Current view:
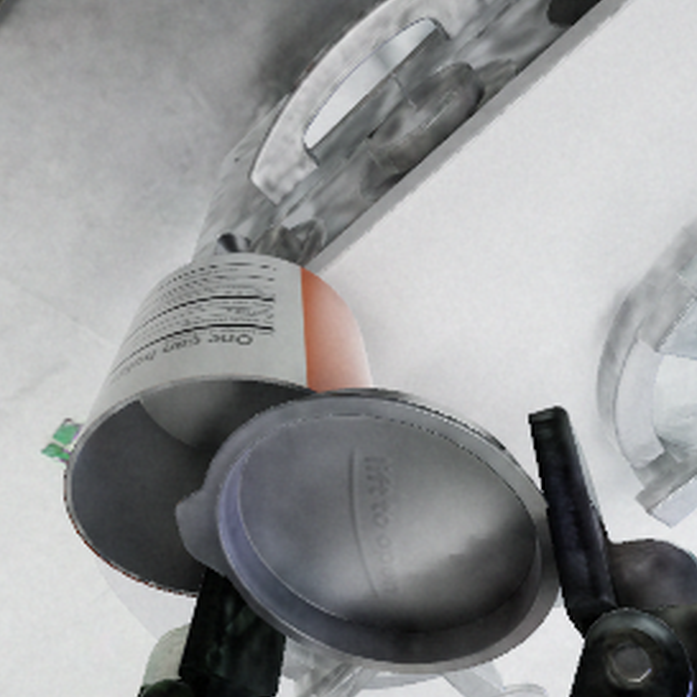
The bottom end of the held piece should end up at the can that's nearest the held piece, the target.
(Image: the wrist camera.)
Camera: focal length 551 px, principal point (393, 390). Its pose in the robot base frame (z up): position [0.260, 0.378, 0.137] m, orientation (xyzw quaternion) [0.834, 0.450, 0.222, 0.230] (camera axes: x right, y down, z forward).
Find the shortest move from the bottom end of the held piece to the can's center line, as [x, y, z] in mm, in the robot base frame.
[-12.6, -24.6, 0.0]
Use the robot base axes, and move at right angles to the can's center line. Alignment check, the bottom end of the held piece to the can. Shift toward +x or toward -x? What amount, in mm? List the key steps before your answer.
Move to the right ≈ -27.5 mm, along [0.55, 0.84, 0.00]
Move further from the camera ≈ 3.0 mm, along [0.84, -0.55, 0.00]
x: -27.5 × 0.55 + 3.0 × 0.84 = -12.6 mm
=> 12.6 mm -x
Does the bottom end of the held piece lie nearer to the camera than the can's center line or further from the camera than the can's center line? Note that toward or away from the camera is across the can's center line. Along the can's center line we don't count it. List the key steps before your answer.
Leading end at (381, 525), can at (239, 502)
Gap along the axis ≈ 11.8 mm
Pushed straight in, it lands at (373, 481)
Its miss has a component of 10.2 px nearer to the camera
Scale that way ≈ 3.41 px/mm
Offset = 10.2 / 3.41 = 3.0 mm
=> nearer
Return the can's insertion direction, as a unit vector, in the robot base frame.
[0.00, 0.00, -1.00]
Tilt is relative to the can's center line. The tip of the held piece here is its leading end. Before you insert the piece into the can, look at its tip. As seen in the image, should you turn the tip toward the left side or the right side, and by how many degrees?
The left side, 21 degrees
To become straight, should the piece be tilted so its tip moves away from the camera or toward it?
It should be tilted so its tip moves toward the camera.
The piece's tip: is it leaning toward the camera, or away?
away
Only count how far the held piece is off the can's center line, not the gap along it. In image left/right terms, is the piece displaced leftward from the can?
No
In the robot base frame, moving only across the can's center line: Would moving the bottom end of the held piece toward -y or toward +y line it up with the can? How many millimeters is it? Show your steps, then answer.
Move to the right ≈ -27.5 mm, along [0.55, 0.84, 0.00]
Move further from the camera ≈ 3.0 mm, along [0.84, -0.55, 0.00]
y: -27.5 × 0.84 + 3.0 × -0.55 = -24.7 mm
=> 24.7 mm -y
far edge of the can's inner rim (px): (253, 593)
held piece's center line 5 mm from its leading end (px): (375, 544)
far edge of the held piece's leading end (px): (373, 627)
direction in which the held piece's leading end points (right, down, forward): [0.19, -0.48, 0.86]
